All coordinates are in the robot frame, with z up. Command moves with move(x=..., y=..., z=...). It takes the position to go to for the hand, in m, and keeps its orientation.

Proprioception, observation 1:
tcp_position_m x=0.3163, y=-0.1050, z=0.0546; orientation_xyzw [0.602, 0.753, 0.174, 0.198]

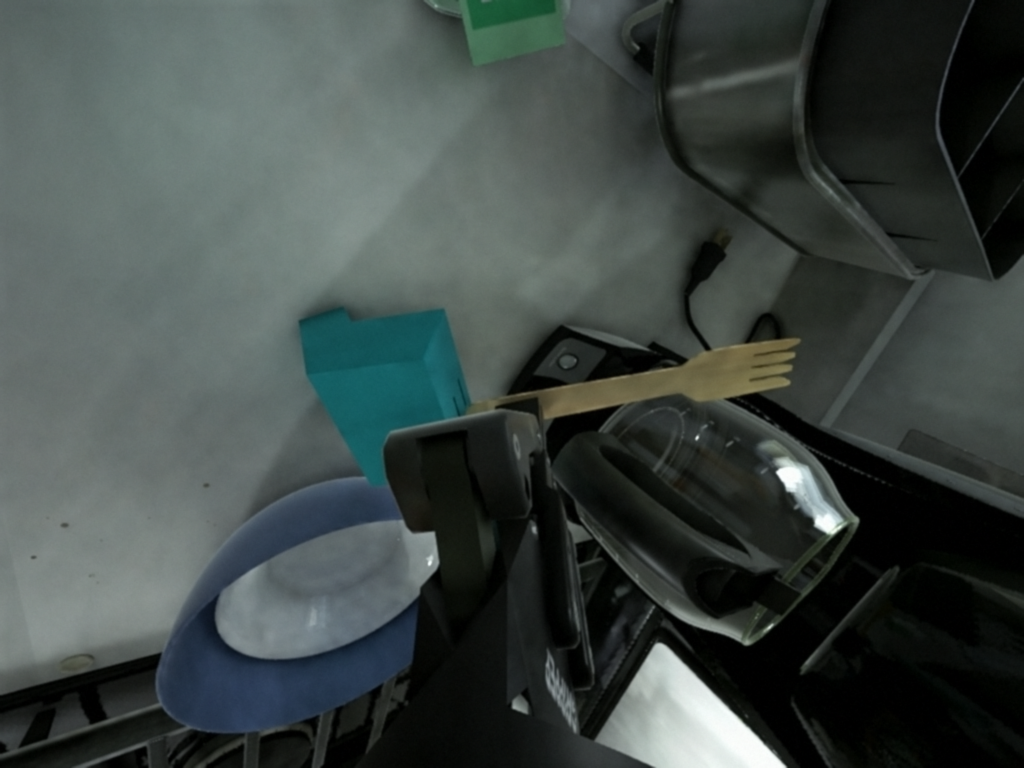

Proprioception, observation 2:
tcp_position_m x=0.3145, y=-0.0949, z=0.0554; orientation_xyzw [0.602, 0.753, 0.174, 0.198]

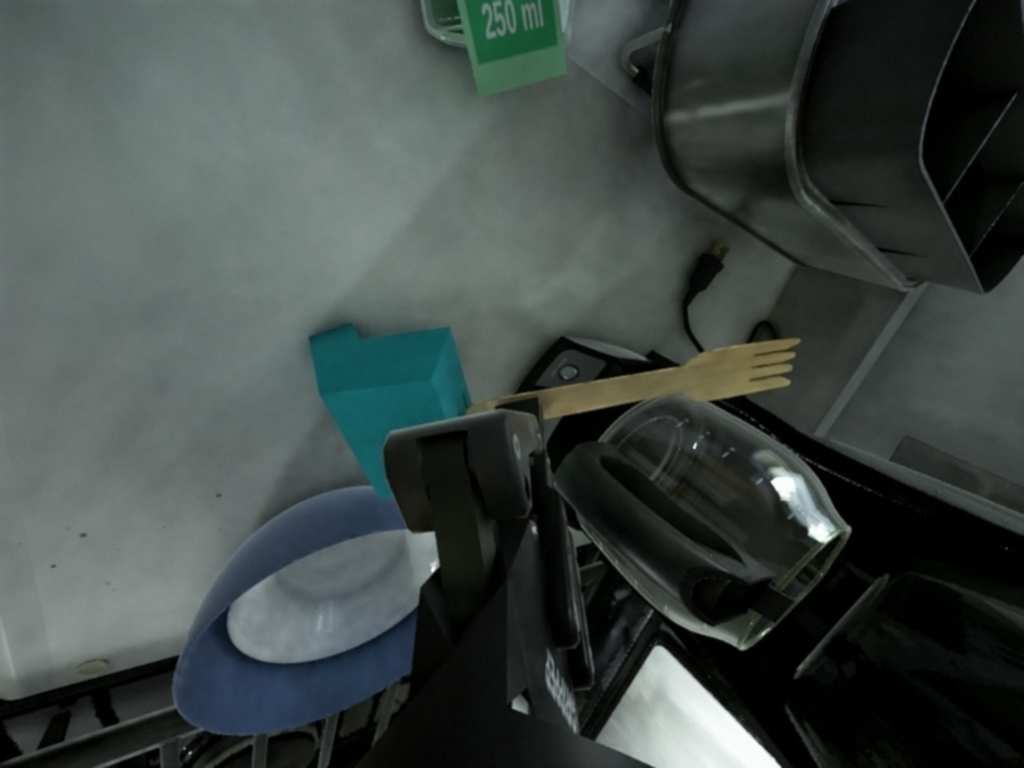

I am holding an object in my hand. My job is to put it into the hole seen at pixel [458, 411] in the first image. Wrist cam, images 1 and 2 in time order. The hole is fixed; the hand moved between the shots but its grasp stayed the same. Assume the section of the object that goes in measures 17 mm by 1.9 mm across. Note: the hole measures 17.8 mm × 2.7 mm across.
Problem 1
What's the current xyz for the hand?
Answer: x=0.3145, y=-0.0949, z=0.0554

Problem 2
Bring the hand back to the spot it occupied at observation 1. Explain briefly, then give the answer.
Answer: Now at x=0.3145, y=-0.0949, z=0.0554
Move by x=0.0018, y=-0.0101, z=-0.0008
x: 0.3145 + 0.0018 = 0.3163
y: -0.0949 - 0.0101 = -0.1050
z: 0.0554 - 0.0008 = 0.0546
Answer: move(x=0.3163, y=-0.1050, z=0.0546)

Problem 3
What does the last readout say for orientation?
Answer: [0.602, 0.753, 0.174, 0.198]
